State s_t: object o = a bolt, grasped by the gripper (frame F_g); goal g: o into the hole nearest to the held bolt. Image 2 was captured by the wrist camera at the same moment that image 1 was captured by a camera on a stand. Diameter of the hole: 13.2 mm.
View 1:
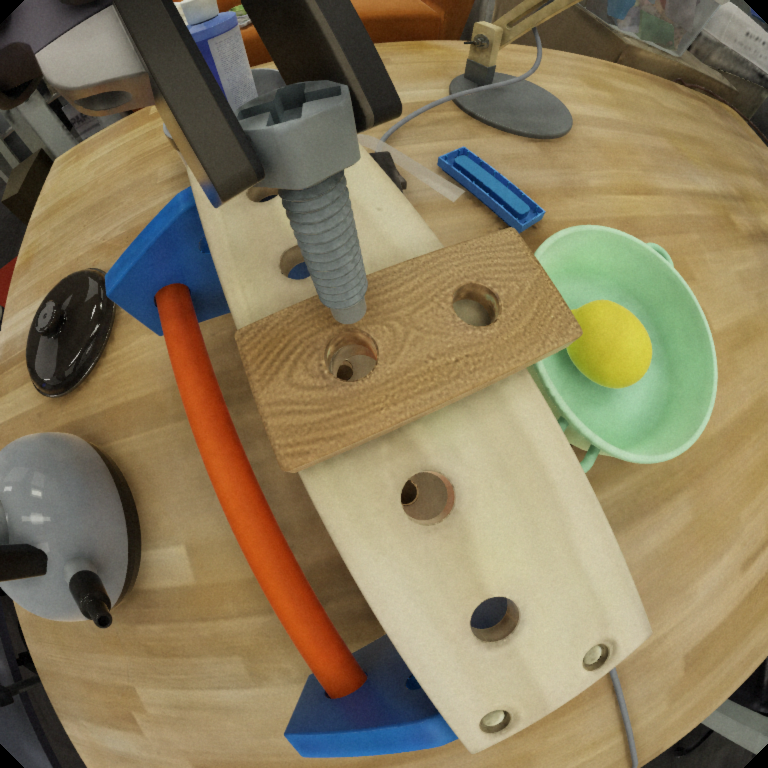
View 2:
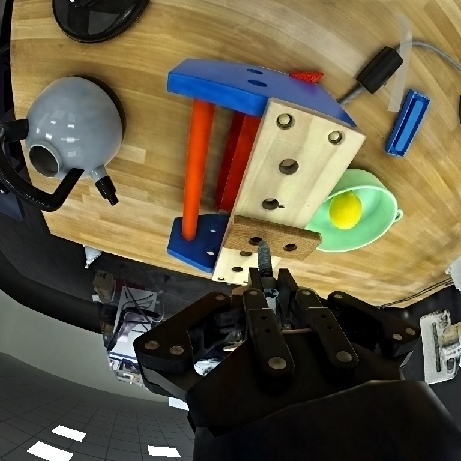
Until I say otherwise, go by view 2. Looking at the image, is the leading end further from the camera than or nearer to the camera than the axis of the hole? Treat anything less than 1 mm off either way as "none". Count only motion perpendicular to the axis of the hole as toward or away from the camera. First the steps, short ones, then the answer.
View 2: leading end at [262, 243], hole at [255, 241]
View 1: leading end at [349, 310], hole at [350, 354]
Let g be the gap along the axis, d the offset away from view 2's camera, and s the offset to the right in view 2
s ≈ 6.4 mm
In view 2 it looks 1.8 mm out along the axis: 0.83 g + 0.56 d - 0.01 s = 1.8
In view 1 it looks 10.2 mm out along the axis: 0.35 g - 0.79 d + 0.49 s = 10.2
Solving: g = 6.4 mm, d = -6.1 mm
=> nearer
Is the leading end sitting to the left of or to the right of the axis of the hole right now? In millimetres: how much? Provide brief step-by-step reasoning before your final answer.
Leading end at [262, 243], hole at [255, 241]
Gap along the axis ≈ 6.3 mm
Pushed straight in, it lands at [262, 237]
Its miss has a component of 7.0 px to the right
Scale that way ≈ 1.09 px/mm
Offset = 7.0 / 1.09 = 6.4 mm
=> right, 6.4 mm
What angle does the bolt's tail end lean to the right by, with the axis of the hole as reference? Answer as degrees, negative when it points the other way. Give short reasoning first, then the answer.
Leading end at [262, 243]
50 mm back along its center line: [267, 291]
If it were straight, that would be at [264, 296]
The difference has a component of 2.4 px to the right
At about 1.31 px/mm, that's 2.4 / 1.31 = 1.8 mm
Its tail end leans asin(1.8 / 50) = 2° that way, so its leading end points to the left
=> 2
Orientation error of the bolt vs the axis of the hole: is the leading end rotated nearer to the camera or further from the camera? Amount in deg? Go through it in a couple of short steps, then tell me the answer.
If it were straight, the bolt would be seen about 57° from end-on
It's seen about 47° from end-on
Its tail end leans 57 - 47 = 10° nearer to the camera, so its leading end points further from the camera
=> further, 10 deg
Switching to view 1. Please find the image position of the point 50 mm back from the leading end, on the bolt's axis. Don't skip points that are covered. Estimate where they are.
[291, 114]
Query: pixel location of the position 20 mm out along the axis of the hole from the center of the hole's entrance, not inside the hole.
[341, 319]
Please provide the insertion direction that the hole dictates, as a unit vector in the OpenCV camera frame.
[0.00, 0.27, 0.96]
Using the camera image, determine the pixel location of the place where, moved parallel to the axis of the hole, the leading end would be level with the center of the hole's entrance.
[351, 322]
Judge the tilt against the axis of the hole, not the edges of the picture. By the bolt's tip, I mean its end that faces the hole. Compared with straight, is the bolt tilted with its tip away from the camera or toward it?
It's tilted with its tip toward the camera.
